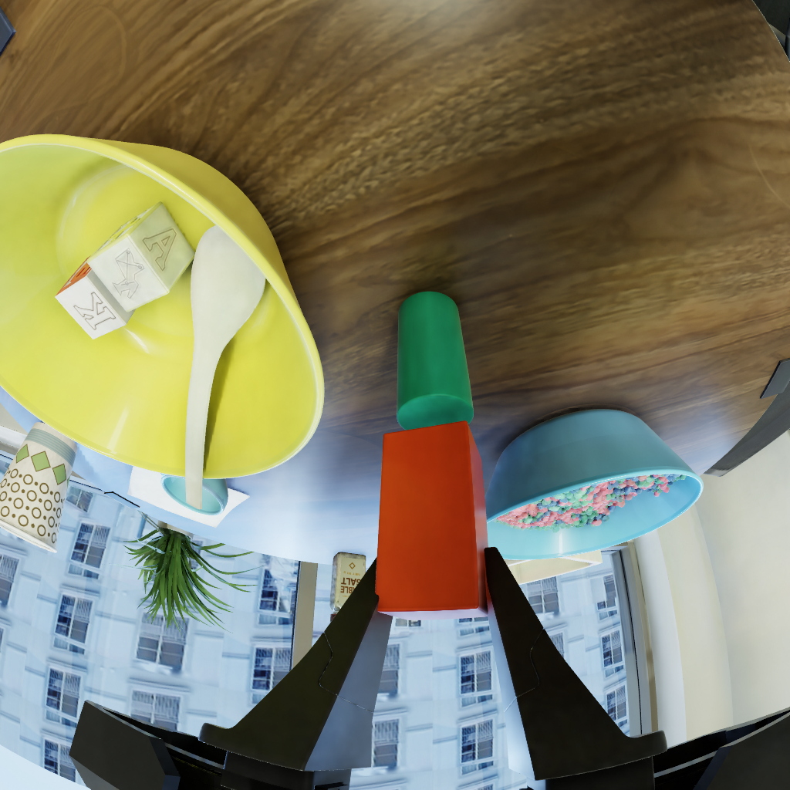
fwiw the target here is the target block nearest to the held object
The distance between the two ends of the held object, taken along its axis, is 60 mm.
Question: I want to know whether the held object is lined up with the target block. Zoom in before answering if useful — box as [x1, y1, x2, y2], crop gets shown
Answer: [270, 250, 630, 610]
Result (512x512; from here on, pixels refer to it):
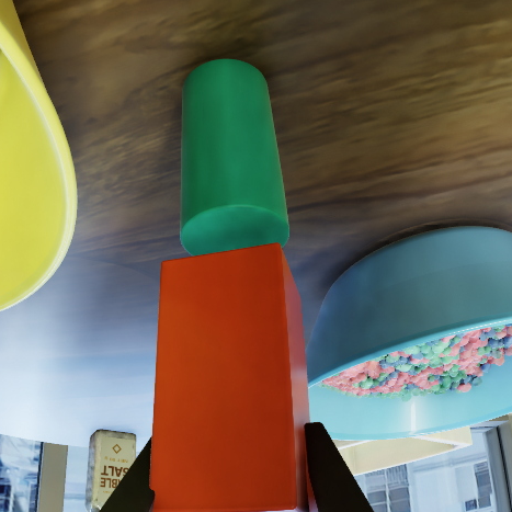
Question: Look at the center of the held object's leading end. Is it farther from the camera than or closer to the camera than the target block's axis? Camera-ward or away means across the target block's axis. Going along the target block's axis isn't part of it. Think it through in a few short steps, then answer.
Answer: Leading end at [234, 279], target block at [235, 238]
Gap along the axis ≈ 10.4 mm
Pushed straight on, it lands at [233, 245]
Its miss has a component of 6.7 px farther from the camera
Scale that way ≈ 2.1 px/mm
Offset = 6.7 / 2.1 = 3.2 mm
So: farther
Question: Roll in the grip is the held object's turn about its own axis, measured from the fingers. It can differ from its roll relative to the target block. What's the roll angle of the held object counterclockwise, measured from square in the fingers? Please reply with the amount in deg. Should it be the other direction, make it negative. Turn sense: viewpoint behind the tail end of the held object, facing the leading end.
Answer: +10
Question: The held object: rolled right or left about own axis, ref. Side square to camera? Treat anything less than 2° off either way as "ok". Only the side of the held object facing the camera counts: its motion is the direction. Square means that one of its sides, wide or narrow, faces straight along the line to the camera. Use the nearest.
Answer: left
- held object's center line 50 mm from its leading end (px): [238, 477]
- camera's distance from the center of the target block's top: 14.4 cm
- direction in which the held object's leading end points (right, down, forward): [0.03, -0.80, 0.60]
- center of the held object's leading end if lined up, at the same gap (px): [236, 273]
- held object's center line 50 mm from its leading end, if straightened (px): [240, 477]
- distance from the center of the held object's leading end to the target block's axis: 3.2 mm
